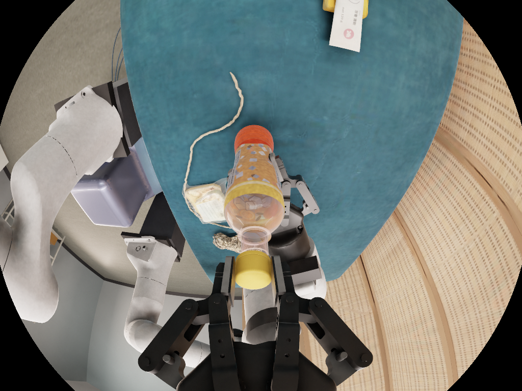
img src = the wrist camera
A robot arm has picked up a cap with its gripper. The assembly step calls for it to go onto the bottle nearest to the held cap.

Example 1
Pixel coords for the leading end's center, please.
(253,261)
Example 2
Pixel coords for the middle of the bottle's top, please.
(254,254)
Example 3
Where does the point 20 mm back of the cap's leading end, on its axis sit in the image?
(253,280)
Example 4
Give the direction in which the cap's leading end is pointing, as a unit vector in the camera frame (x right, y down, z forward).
[-0.03, -0.50, 0.86]
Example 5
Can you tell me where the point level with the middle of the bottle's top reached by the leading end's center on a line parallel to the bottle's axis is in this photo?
(252,253)
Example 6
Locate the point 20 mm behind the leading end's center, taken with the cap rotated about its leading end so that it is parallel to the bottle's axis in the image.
(253,283)
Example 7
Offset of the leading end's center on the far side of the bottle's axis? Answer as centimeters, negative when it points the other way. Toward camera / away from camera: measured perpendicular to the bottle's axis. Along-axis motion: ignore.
-0.26
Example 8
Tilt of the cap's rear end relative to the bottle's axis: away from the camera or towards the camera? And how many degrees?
towards, 14°
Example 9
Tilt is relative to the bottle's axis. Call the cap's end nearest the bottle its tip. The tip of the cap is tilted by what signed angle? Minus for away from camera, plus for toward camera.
-14°
